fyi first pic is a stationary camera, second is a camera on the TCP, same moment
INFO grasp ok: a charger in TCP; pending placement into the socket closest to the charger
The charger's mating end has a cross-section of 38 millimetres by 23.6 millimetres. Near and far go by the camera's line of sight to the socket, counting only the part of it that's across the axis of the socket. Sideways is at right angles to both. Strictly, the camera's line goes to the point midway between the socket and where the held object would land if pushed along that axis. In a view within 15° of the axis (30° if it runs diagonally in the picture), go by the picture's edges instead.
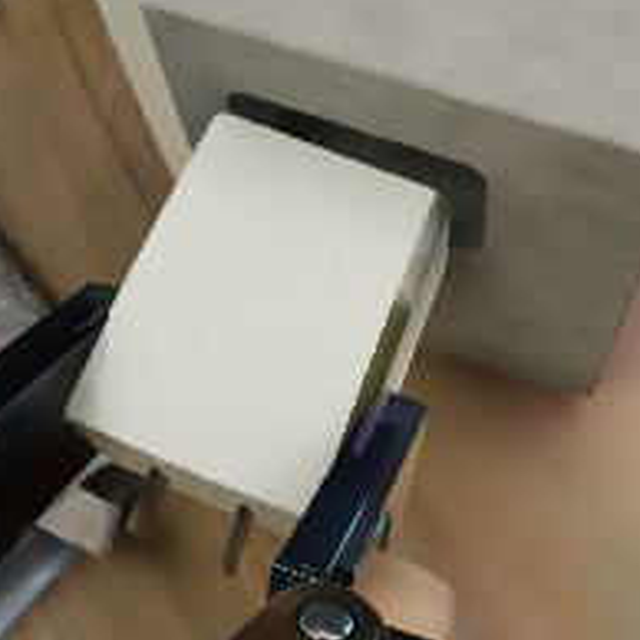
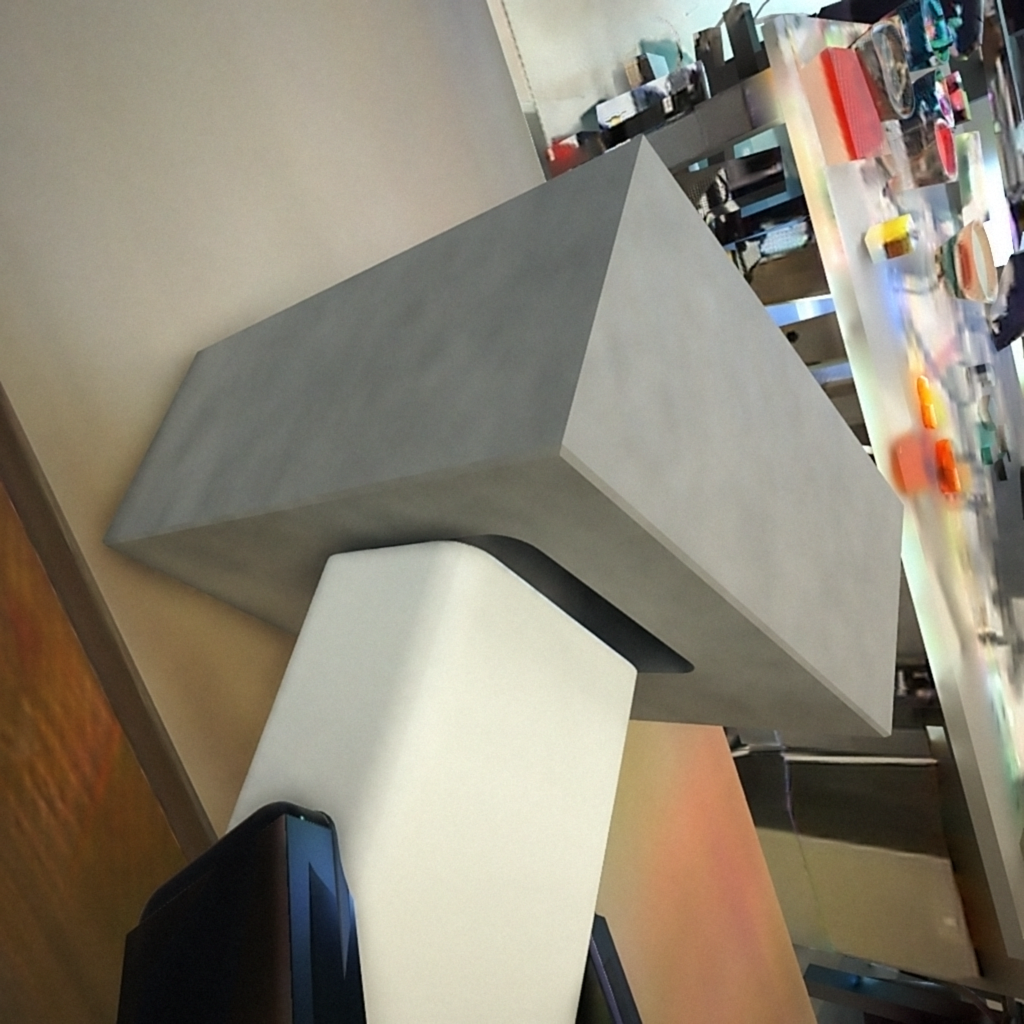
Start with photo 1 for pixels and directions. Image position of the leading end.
[332, 189]
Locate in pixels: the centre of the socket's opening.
[356, 175]
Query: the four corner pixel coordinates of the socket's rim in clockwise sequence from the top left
[220, 85], [489, 169], [482, 256], [249, 180]
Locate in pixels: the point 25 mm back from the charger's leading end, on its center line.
[264, 337]
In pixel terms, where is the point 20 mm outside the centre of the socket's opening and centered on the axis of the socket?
[302, 295]
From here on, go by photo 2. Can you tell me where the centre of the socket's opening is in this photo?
[537, 614]
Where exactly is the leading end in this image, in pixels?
[492, 614]
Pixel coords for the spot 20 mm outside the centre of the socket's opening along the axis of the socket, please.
[495, 780]
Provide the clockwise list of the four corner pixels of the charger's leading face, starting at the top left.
[317, 551], [465, 533], [652, 672], [511, 668]
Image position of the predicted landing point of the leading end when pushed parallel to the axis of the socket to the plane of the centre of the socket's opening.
[495, 604]
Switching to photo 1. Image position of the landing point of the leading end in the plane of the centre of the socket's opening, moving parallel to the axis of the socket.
[336, 182]
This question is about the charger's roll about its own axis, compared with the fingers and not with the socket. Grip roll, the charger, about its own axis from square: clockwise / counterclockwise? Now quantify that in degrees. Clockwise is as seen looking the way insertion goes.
1° clockwise
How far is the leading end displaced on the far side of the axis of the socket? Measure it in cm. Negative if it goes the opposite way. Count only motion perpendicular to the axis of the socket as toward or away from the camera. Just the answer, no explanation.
0.48
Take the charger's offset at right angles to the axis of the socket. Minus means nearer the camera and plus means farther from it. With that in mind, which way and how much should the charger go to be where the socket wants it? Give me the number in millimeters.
-4.8 mm
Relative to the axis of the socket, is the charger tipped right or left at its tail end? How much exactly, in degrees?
1° left
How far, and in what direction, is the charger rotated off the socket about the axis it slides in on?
2 degrees clockwise
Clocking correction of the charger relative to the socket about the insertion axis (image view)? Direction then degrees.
CCW 2 deg
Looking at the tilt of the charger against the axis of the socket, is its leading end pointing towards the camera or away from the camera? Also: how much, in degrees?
1° away
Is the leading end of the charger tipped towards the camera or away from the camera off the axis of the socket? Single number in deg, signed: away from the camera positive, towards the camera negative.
1
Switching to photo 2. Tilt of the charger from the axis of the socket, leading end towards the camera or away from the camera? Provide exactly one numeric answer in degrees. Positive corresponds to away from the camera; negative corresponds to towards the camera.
1
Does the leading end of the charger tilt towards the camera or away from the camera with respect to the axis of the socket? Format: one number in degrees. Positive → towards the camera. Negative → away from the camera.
-1
